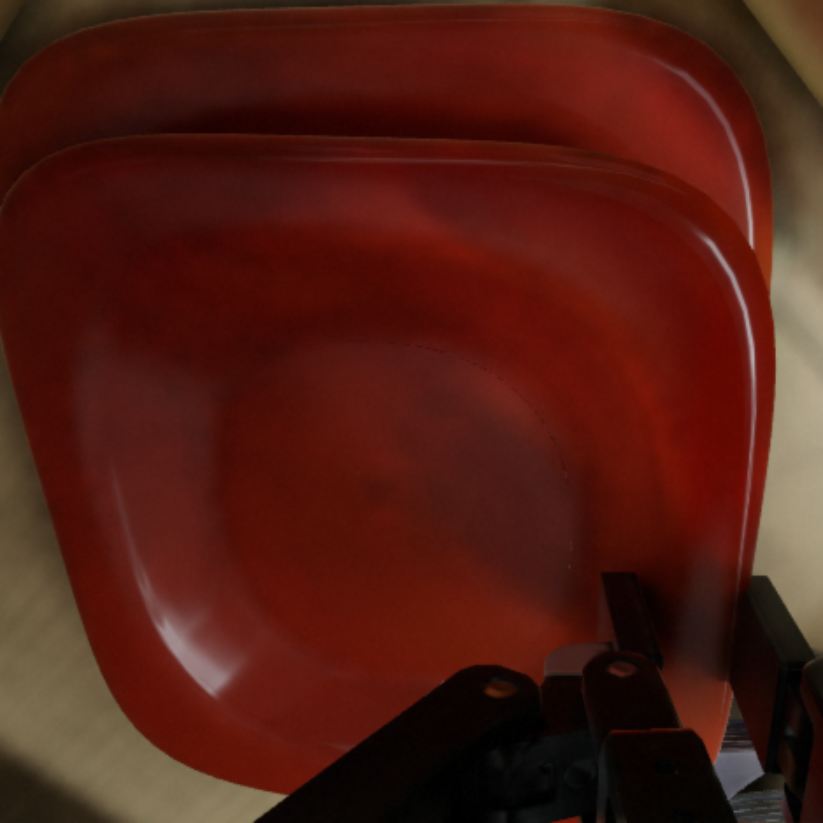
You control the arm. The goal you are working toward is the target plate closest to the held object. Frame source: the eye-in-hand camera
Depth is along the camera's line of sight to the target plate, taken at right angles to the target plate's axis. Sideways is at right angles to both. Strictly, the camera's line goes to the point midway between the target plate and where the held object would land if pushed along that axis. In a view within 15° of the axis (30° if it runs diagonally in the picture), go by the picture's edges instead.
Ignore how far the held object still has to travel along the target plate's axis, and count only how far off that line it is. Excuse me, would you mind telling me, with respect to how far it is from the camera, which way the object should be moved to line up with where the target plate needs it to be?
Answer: Nearer the camera
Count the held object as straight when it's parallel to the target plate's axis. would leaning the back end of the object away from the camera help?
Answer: no
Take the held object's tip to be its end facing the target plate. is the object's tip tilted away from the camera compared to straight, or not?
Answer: no
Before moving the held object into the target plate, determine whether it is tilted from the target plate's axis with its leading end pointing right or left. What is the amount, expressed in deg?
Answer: right, 7°
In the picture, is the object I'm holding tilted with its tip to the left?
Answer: No
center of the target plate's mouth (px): (396, 431)
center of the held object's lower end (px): (395, 518)
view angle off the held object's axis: 34°
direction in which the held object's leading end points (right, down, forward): [0.19, -0.46, 0.87]
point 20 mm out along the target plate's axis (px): (376, 466)
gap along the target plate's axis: 10.0 mm
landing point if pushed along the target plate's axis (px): (404, 499)
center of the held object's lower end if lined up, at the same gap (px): (387, 447)
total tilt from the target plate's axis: 9°
